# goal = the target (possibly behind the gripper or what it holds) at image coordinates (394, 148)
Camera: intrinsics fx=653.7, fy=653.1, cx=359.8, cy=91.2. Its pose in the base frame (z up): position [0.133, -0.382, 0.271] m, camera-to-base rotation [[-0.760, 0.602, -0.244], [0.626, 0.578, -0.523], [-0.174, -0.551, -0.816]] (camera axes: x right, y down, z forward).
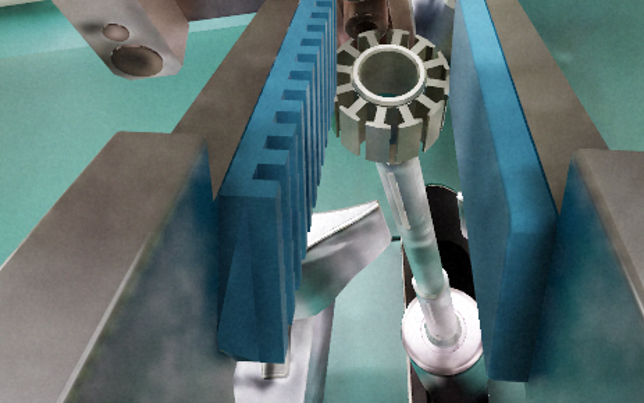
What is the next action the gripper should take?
Tilt the held object's top 10° to the left, pivoting on its lower end. Then push it straight on.

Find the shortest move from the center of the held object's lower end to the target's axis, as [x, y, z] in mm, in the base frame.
[0.0, -0.4, 0.0]

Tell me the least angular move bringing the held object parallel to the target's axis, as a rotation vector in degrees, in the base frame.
[5, 8, 0]

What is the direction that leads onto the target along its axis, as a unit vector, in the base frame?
[0.00, 0.00, -1.00]

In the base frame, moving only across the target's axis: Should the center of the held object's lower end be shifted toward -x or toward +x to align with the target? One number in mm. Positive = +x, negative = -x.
0.0

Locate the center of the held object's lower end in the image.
(386, 116)

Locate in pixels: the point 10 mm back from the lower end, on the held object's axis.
(388, 77)

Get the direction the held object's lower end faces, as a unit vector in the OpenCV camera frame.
[0.00, 0.57, 0.82]

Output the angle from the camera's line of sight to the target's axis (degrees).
30

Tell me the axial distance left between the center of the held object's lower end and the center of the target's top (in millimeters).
10.8

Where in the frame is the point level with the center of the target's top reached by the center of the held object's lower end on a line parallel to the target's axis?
(395, 149)

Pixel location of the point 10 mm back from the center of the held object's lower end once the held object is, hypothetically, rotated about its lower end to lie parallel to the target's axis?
(376, 79)
